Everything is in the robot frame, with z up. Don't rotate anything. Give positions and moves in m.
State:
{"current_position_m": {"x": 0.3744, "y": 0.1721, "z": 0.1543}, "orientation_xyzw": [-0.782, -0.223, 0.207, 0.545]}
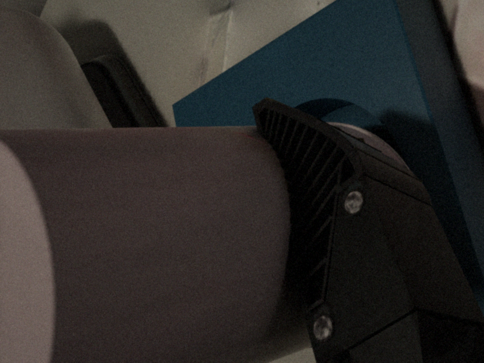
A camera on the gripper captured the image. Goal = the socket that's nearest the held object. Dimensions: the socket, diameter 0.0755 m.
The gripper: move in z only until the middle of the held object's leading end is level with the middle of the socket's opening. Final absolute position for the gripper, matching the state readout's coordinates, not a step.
{"x": 0.3744, "y": 0.1721, "z": 0.1504}

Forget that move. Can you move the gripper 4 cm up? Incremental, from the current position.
{"x": 0.0000, "y": 0.0000, "z": 0.0400}
